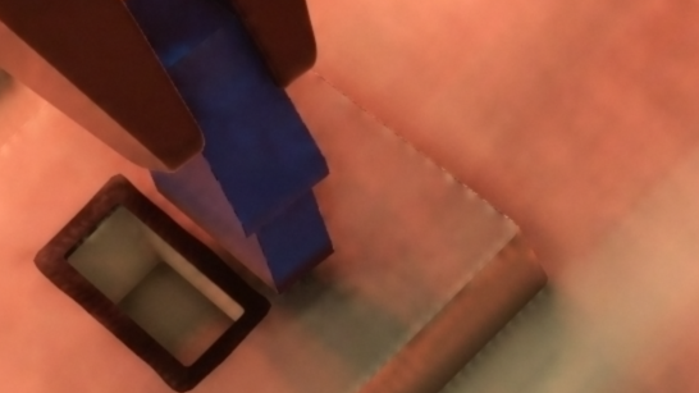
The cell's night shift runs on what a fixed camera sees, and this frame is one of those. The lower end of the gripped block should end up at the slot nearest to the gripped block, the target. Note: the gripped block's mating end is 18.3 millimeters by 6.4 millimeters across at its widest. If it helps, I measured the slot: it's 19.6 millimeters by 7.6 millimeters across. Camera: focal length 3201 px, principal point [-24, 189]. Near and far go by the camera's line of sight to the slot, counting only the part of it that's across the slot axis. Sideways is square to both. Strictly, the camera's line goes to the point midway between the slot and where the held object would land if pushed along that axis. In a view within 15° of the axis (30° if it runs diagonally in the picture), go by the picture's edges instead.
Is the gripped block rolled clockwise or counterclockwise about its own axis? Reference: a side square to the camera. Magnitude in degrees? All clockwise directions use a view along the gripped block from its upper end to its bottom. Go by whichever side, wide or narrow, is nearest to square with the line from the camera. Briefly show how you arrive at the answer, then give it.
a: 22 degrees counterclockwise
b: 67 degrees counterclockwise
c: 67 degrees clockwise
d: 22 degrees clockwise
Across its bottom, its midline runs from [217, 241] to [271, 199]
Square to the camera, that would run from [211, 233] to [278, 207]
So it's rolled about 22° counterclockwise
Answer: a
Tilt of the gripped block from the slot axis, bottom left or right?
left
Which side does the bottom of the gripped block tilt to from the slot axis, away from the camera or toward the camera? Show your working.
If it were straight, the gripped block would be seen about 38° from end-on
It's seen about 42° from end-on
Its upper end leans 42 - 38 = 4° away from the camera, so its bottom points toward the camera
Answer: toward
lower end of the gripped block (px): [244, 220]
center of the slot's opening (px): [152, 283]
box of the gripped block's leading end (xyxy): [157, 149, 335, 295]
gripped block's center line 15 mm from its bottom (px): [201, 110]
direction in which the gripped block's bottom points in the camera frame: [0.30, 0.64, 0.71]
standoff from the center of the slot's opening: 4.7 mm
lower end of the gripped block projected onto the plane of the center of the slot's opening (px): [263, 246]
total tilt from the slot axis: 10 degrees
